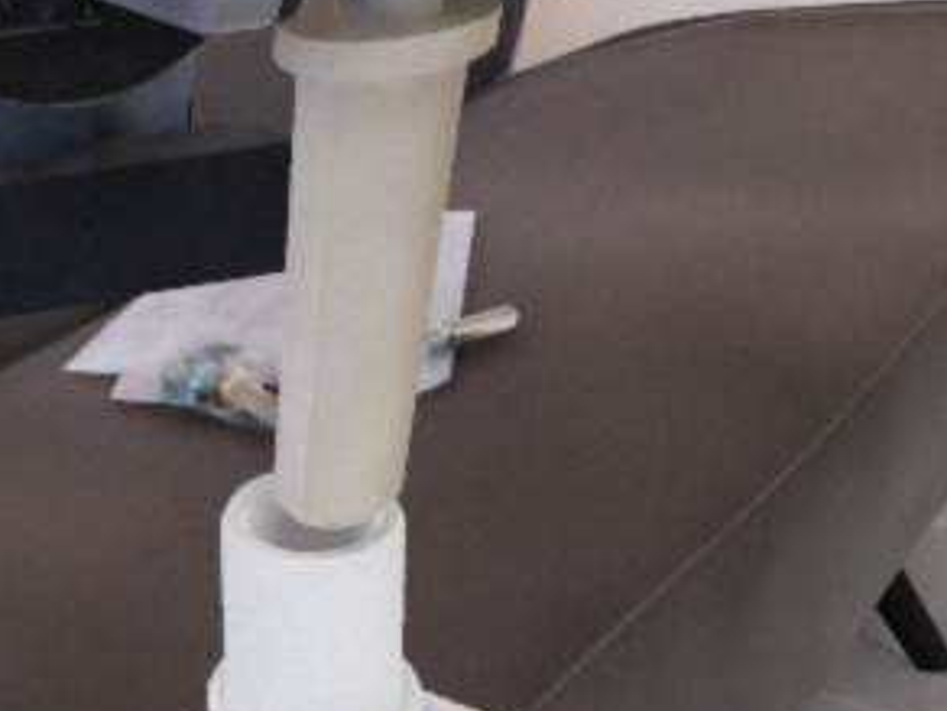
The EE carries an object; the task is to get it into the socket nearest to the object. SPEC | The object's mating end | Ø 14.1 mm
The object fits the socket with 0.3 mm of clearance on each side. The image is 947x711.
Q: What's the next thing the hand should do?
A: Tilt the object's top 2° to the left and 4° further from the camera, pivoting on its bottom. Move the object 3 mm to the left and 3 mm further from the camera. Then slide it straight in.
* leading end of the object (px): (335, 501)
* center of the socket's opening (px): (311, 510)
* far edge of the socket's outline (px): (311, 473)
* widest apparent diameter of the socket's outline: 140 px
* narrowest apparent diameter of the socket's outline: 76 px
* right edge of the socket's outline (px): (382, 509)
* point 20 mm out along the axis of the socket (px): (310, 346)
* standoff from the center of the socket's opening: 3 mm
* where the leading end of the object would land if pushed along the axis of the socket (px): (335, 525)
